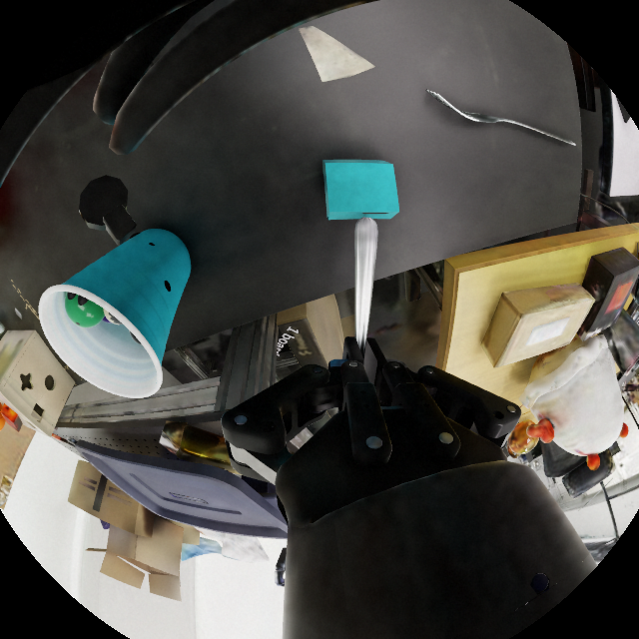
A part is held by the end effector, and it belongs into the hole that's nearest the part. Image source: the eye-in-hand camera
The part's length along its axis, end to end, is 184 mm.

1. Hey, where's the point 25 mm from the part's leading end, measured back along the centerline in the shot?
(366, 255)
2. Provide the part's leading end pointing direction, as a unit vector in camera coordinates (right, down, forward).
[0.03, -0.99, -0.17]
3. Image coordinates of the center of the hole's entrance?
(375, 213)
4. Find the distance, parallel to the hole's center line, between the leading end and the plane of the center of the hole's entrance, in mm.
3 mm
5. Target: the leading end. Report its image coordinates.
(366, 217)
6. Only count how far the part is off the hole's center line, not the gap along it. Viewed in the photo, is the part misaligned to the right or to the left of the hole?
Left
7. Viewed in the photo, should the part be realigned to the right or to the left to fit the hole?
Right
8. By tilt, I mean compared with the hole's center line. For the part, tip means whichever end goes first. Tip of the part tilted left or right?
Right
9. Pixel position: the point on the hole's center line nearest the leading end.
(376, 217)
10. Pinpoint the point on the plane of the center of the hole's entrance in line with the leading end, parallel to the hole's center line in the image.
(366, 213)
